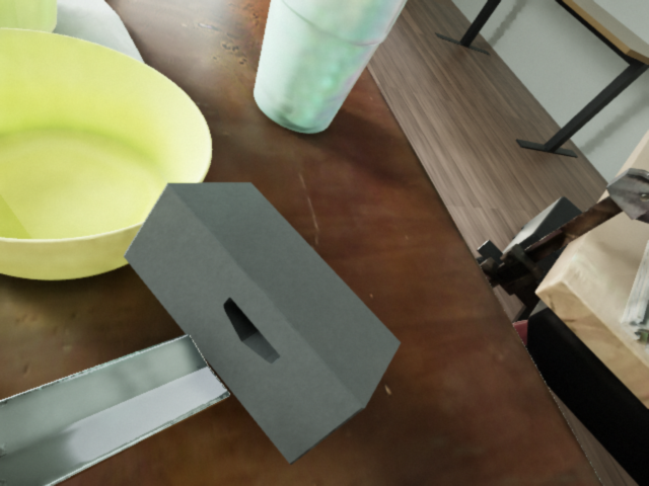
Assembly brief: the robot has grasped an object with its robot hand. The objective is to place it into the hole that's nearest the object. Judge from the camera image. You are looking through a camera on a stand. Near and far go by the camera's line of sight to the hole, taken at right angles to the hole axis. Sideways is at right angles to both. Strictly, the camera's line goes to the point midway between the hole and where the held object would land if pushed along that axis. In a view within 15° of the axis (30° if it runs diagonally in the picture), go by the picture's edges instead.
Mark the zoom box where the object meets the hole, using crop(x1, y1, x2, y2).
crop(50, 146, 390, 486)
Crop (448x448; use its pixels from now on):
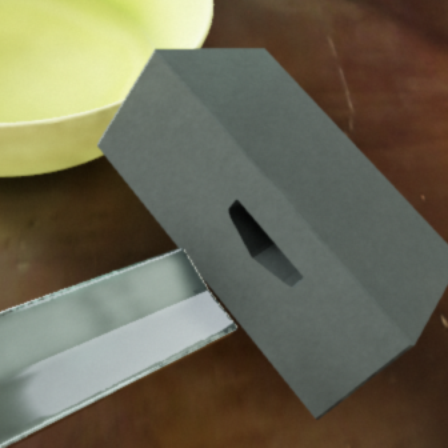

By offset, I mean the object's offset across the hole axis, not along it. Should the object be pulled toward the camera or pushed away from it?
pulled

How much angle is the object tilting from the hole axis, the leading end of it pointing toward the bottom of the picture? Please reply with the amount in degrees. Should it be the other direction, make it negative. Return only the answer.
+7

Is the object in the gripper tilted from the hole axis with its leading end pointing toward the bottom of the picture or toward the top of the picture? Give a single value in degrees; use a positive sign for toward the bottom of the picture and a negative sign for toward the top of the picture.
+7

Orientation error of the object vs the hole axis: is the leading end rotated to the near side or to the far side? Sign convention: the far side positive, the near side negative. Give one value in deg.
+8

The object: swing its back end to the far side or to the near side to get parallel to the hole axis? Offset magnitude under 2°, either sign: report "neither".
far side

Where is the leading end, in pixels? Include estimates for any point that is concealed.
(208, 289)

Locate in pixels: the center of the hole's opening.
(261, 247)

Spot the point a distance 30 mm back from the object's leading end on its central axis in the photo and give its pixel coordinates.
(54, 357)

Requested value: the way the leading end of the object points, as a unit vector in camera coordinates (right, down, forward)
[0.35, 0.03, 0.94]

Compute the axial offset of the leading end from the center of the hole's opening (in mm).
15 mm

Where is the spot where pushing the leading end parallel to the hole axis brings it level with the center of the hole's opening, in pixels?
(256, 258)

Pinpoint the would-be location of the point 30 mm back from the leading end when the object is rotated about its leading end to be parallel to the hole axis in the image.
(47, 395)
